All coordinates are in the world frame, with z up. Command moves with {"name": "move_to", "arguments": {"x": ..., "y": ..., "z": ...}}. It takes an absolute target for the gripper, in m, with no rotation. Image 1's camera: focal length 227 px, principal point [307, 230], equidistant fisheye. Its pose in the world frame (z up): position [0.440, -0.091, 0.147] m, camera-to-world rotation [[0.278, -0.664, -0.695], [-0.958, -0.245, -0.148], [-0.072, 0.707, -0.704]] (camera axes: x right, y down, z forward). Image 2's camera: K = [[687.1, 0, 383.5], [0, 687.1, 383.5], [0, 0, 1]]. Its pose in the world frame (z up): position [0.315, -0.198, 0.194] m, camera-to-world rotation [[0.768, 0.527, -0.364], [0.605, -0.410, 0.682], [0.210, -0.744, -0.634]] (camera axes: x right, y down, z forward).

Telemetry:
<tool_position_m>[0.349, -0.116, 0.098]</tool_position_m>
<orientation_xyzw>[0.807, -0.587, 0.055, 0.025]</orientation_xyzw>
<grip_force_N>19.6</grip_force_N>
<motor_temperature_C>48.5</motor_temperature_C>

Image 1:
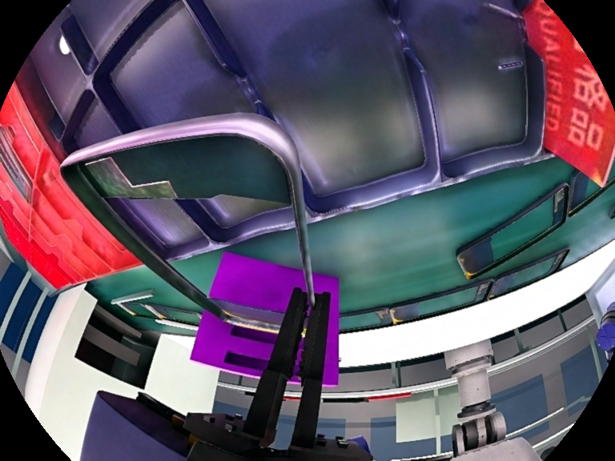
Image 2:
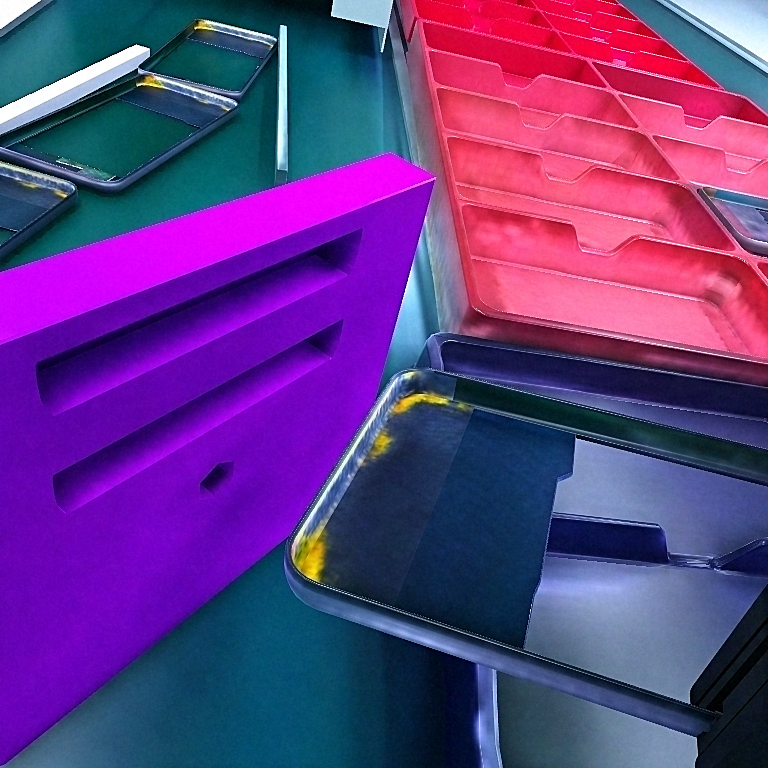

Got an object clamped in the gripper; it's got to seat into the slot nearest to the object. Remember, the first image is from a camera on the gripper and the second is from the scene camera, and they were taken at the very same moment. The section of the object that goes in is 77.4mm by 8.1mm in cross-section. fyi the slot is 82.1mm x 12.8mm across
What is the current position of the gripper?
[0.349, -0.116, 0.098]

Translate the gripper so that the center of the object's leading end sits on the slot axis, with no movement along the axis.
{"name": "move_to", "arguments": {"x": 0.349, "y": -0.124, "z": 0.097}}
